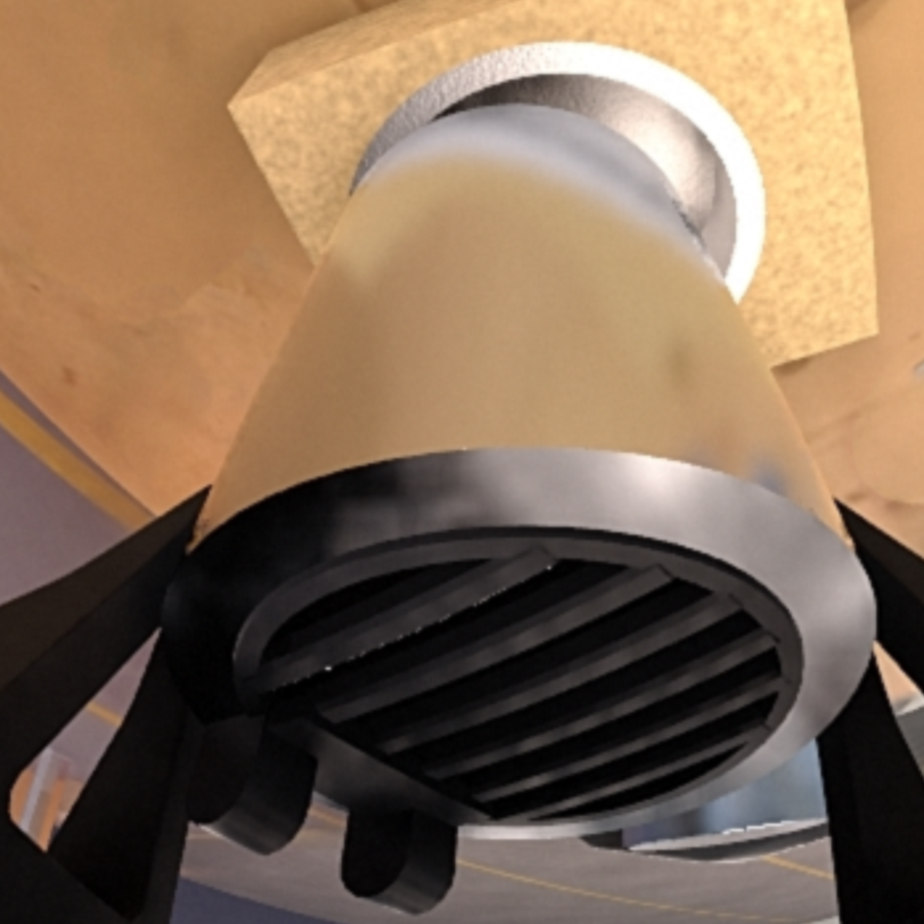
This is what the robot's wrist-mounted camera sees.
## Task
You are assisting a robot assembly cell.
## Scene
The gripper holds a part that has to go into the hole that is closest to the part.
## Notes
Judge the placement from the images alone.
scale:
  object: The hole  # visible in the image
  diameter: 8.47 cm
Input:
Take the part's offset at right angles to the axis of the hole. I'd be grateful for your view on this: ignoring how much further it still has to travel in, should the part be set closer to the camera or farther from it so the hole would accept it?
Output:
closer
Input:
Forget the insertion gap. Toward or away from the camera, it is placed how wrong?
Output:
Too far away from the camera
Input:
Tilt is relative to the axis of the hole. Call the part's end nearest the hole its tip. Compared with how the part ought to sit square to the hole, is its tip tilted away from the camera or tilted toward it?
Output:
Away from the camera
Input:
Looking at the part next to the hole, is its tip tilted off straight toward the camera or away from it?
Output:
Its tip is tilted off away from the camera.
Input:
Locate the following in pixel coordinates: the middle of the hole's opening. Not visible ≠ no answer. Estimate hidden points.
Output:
(558, 245)
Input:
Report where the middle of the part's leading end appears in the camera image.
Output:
(515, 283)
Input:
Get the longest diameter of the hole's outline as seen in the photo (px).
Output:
363 px
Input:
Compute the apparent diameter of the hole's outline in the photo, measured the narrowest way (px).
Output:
305 px
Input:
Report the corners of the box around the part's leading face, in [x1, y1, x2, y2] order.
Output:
[333, 104, 696, 427]
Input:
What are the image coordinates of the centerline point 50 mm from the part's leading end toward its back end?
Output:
(516, 418)
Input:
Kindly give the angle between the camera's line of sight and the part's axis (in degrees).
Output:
28 degrees
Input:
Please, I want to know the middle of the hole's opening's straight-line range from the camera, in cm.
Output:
18.1 cm
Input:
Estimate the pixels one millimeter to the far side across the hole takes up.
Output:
3.6
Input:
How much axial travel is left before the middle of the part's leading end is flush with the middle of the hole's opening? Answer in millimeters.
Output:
7 mm
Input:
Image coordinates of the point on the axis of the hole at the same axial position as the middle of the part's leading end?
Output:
(559, 263)
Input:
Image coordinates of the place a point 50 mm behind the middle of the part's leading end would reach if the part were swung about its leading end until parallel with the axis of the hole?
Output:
(516, 449)
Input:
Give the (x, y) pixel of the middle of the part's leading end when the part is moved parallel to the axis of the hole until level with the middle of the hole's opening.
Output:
(514, 264)
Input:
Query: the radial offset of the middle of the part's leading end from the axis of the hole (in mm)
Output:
11 mm
